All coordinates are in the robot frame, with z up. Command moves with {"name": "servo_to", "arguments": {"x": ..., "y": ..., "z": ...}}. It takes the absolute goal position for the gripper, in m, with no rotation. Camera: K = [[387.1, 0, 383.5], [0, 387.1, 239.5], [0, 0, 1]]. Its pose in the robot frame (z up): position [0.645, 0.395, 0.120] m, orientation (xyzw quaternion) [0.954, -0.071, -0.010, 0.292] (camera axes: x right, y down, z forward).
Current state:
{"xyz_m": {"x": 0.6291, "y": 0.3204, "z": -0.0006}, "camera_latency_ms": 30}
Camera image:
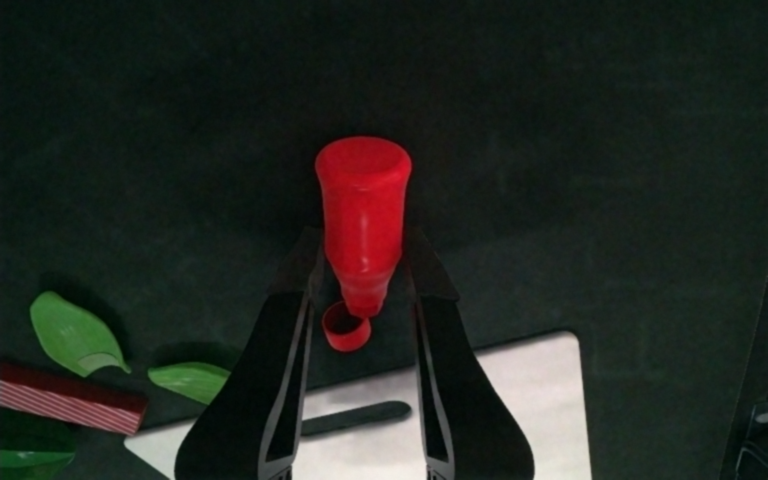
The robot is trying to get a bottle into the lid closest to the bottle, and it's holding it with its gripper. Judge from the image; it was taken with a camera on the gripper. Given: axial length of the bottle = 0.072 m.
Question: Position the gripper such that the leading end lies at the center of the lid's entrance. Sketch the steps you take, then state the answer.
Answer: Now at {"x": 0.6291, "y": 0.3204, "z": -0.0006}
Move by {"x": -0.0103, "y": -0.0072, "z": -0.0008}
x: 0.6291 - 0.0103 = 0.6188
y: 0.3204 - 0.0072 = 0.3132
z: -0.0006 - 0.0008 = -0.0014
Answer: {"name": "servo_to", "arguments": {"x": 0.6188, "y": 0.3132, "z": -0.0014}}
